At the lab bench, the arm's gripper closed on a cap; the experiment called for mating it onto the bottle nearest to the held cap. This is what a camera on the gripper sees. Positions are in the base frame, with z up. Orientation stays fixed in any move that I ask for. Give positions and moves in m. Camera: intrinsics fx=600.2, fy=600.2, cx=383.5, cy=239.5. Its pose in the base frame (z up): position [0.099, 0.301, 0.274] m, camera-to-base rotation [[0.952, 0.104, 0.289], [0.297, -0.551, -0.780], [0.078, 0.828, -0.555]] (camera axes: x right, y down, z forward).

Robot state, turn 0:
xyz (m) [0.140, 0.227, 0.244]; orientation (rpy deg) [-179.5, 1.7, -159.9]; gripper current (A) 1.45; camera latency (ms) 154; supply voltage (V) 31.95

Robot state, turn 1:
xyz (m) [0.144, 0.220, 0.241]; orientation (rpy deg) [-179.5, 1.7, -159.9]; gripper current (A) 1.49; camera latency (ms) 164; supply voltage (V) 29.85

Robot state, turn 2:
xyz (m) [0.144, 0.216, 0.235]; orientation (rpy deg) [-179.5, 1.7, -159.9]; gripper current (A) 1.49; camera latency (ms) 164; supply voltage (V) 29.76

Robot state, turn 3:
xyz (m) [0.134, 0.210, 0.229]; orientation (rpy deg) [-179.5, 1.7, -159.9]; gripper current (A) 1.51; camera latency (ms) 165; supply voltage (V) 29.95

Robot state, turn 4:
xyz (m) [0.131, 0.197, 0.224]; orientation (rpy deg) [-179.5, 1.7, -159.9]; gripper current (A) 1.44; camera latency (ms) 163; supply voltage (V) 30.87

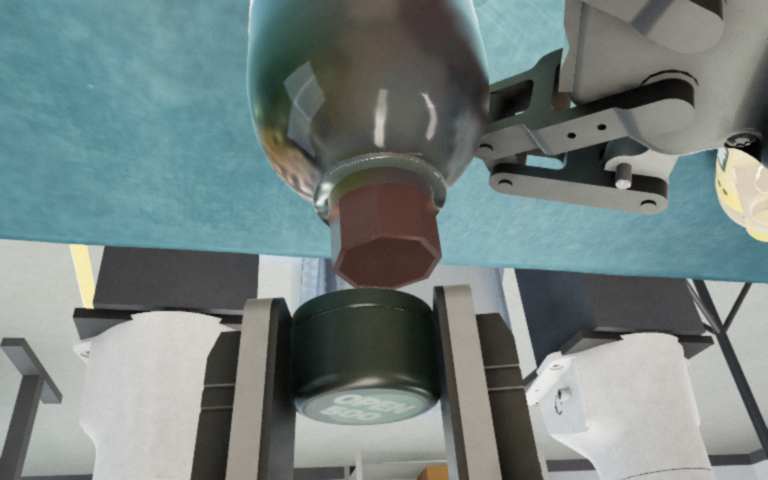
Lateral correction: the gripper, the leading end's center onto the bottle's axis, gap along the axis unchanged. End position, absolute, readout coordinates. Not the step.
[0.137, 0.199, 0.224]
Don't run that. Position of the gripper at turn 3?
[0.134, 0.210, 0.229]
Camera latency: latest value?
163 ms
